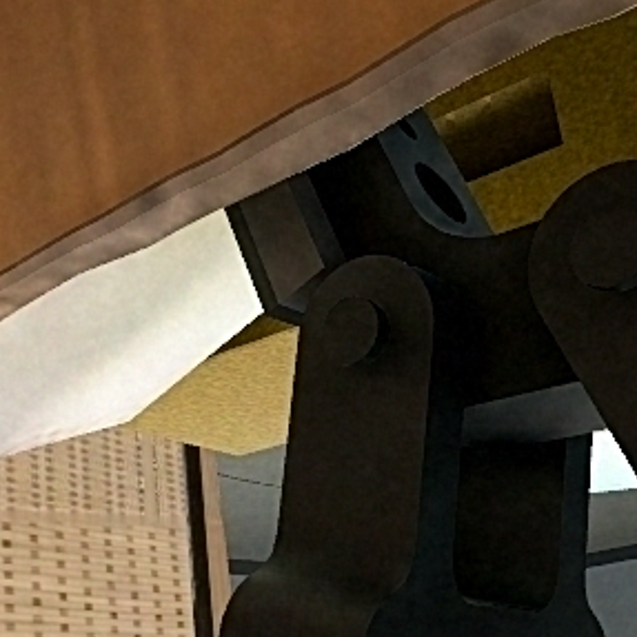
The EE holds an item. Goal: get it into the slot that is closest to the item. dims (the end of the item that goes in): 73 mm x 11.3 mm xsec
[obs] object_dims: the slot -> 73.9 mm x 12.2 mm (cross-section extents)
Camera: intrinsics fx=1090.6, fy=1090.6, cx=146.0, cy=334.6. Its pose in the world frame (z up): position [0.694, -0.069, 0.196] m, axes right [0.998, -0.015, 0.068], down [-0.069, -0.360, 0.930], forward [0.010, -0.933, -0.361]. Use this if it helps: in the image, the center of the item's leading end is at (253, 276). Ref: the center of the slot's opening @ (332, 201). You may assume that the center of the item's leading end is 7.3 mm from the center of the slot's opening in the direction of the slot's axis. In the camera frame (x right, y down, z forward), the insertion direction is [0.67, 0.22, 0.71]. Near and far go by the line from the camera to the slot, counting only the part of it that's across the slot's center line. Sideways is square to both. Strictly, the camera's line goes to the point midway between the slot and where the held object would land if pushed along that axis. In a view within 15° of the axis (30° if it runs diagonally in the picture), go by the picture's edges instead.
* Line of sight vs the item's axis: 31 deg
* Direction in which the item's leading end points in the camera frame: [0.59, -0.09, 0.80]
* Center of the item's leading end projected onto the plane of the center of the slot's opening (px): (280, 288)
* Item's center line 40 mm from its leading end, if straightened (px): (71, 197)

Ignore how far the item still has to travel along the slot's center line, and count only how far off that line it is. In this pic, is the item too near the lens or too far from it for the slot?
Too far

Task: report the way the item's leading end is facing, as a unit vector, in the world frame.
[0.60, -0.72, -0.33]

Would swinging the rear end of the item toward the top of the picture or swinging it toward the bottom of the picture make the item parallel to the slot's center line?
Up

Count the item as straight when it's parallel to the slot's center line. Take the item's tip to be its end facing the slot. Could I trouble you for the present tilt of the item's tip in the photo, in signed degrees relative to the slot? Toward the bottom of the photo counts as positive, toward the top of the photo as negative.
-13°

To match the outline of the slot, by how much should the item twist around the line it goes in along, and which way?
Clockwise, 18°.

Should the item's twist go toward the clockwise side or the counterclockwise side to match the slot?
clockwise

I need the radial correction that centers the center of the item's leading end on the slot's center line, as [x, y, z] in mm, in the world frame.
[8.8, 7.8, -11.2]

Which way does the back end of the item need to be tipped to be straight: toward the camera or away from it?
The back end needs to be tipped away from the camera.

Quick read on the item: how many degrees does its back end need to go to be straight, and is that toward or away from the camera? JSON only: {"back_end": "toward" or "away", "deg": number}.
{"back_end": "away", "deg": 15}
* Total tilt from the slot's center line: 20 deg
